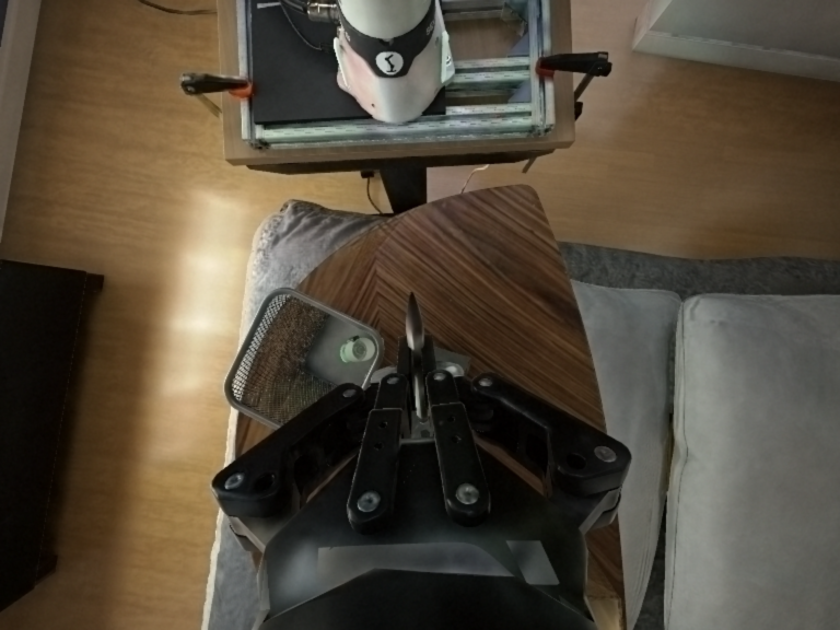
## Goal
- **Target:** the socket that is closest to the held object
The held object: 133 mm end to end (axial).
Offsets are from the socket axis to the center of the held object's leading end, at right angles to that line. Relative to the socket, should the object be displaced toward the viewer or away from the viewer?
Away from the viewer
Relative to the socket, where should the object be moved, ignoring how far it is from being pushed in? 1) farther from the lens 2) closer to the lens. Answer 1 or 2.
1
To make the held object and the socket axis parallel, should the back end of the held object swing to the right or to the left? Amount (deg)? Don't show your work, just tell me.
Left, 0.1°
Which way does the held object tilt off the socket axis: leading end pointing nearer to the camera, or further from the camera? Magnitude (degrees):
Further, 0.6°
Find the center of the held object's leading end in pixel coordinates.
(423, 420)
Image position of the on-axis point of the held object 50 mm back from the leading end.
(420, 387)
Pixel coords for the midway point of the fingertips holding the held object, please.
(417, 350)
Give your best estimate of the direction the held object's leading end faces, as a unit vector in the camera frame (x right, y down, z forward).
[0.05, 0.65, 0.76]
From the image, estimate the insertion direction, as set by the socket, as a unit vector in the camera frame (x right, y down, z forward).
[0.05, 0.66, 0.75]
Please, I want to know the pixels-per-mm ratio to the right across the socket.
1.2
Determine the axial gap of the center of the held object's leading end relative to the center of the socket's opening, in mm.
36.2 mm
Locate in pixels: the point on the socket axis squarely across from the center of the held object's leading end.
(422, 416)
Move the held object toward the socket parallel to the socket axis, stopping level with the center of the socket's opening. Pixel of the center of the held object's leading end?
(425, 438)
